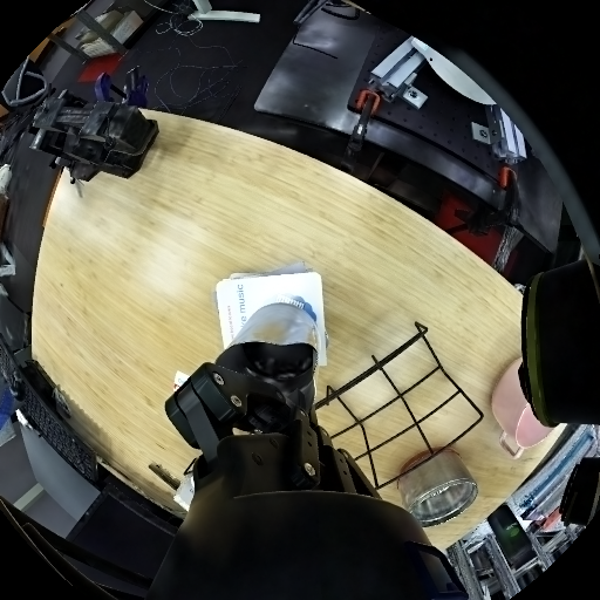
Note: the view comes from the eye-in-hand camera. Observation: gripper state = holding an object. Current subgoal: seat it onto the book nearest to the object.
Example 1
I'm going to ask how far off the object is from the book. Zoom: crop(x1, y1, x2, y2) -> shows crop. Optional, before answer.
crop(180, 230, 380, 430)
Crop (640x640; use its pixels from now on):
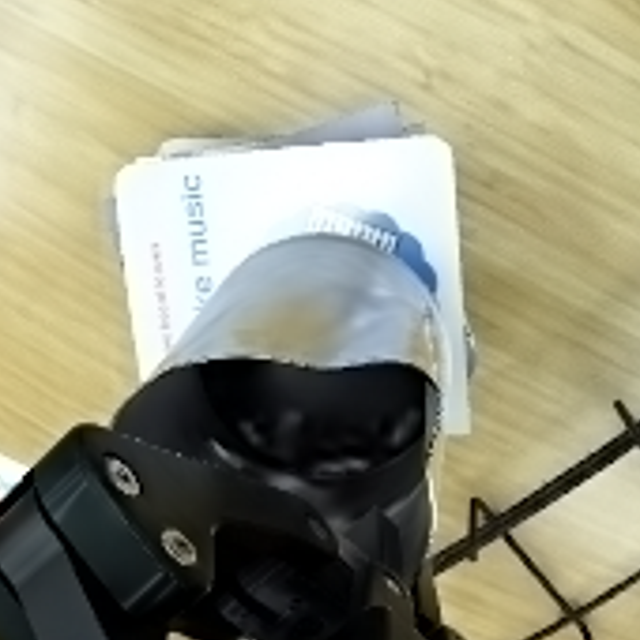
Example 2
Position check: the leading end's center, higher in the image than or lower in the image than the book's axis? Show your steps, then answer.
Leading end at (321, 360), book at (288, 302)
Gap along the axis ≈ 2.9 mm
Pushed straight on, it lands at (322, 357)
Its miss has a component of 53.5 px toward the bottom of the picture
Scale that way ≈ 3.29 px/mm
Offset = 53.5 / 3.29 = 16.3 mm
So: Lower
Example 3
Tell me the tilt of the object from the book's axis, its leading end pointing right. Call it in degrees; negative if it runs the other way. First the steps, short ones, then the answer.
Leading end at (321, 360)
50 mm back along its center line: (290, 430)
If it were straight, that would be at (288, 424)
The difference has a component of 0.9 px right
At about 4.26 px/mm, that's 0.9 / 4.26 = 0.2 mm
Its back end leans asin(0.2 / 50) = 0° that way
So: 0
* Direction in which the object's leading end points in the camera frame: [0.07, -0.17, 0.98]
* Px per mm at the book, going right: 3.4
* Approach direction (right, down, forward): [0.08, -0.14, 0.99]
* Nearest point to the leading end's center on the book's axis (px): (286, 305)
